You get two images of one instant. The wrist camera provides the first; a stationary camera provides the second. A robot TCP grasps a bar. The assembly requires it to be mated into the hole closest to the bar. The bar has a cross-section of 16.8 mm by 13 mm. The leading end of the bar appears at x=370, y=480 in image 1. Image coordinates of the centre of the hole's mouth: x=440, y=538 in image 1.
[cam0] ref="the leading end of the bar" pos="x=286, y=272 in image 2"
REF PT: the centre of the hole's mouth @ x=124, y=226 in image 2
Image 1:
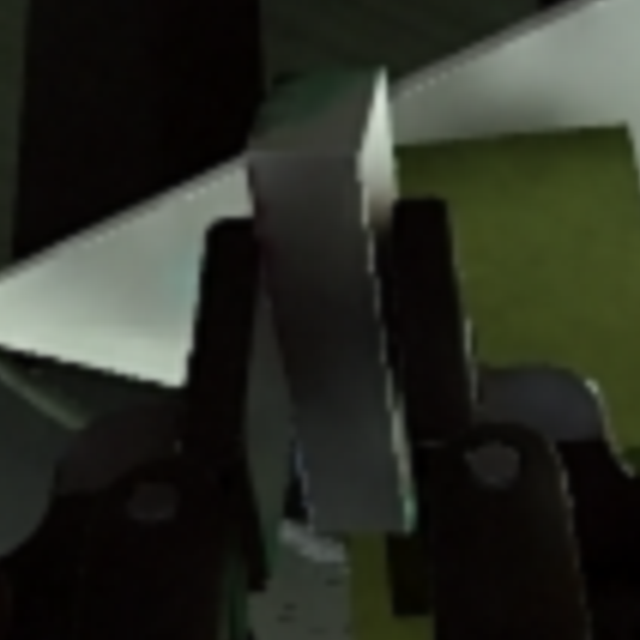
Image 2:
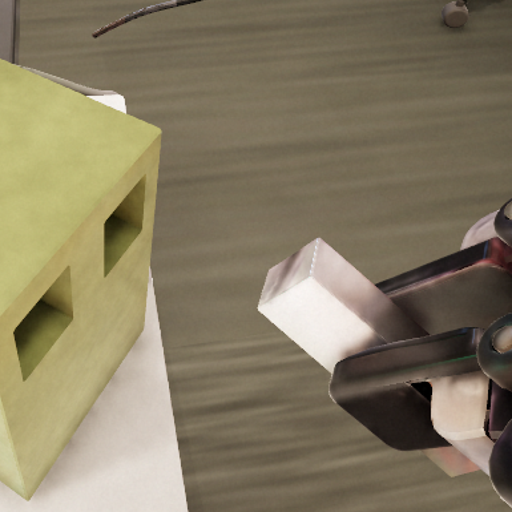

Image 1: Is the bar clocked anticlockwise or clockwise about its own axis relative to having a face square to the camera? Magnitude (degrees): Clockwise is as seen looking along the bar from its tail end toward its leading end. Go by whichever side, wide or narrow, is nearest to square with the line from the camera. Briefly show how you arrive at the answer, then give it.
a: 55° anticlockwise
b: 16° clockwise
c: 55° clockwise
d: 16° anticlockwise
Across its leading end, its midline runs from x=322, y=478 to x=419, y=482
Square to the camera, that would run from x=321, y=489 to x=419, y=471
So it's rolled about 16° clockwise
Answer: b
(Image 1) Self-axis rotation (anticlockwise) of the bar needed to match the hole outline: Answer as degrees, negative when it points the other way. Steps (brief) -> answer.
Across its leading end, its midline runs from x=322, y=478 to x=419, y=482
Matched to the hole, that would run from x=321, y=487 to x=420, y=474
So it's rolled about 12° clockwise
Answer: 12
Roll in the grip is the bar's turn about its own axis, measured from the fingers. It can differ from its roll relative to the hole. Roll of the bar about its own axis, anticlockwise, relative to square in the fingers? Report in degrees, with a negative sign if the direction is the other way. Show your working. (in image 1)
Across its leading end, its midline runs from x=322, y=478 to x=419, y=482
Square in the fingers, that would run from x=321, y=486 to x=420, y=475
So it's rolled about 11° clockwise
Answer: -11
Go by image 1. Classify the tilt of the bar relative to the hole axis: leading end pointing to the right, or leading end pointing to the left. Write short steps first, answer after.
Leading end at x=370, y=480
50 mm back along its center line: x=323, y=169
If it were straight, that would be at x=360, y=365
The difference has a component of 45.3 px to the left
At about 9.51 px/mm, that's 45.3 / 9.51 = 4.8 mm
Its tail end leans asin(4.8 / 50) = 6° that way, so its leading end points to the right
Answer: right
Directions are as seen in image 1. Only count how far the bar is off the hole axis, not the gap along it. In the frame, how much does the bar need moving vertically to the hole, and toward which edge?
0.8 mm, toward the bottom edge
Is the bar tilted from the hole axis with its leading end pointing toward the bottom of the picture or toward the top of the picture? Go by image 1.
down
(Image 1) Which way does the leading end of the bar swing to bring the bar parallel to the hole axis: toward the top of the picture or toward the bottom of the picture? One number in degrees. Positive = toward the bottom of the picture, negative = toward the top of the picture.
-28
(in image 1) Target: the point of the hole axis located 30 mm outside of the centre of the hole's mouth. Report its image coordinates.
x=446, y=495
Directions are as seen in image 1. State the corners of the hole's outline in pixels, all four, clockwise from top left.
x=379, y=473, x=485, y=462, x=505, y=605, x=392, y=619
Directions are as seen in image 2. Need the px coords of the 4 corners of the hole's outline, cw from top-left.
x=146, y=172, x=142, y=230, x=104, y=279, x=103, y=222
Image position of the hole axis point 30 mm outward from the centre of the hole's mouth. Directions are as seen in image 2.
x=247, y=289
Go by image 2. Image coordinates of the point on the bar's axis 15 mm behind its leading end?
x=337, y=316
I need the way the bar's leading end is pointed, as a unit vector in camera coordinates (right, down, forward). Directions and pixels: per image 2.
[-0.75, -0.66, -0.06]
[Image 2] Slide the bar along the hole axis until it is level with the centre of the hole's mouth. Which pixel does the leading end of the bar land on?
x=147, y=203
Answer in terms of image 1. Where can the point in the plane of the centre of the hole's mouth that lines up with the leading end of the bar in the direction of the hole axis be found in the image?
x=375, y=532
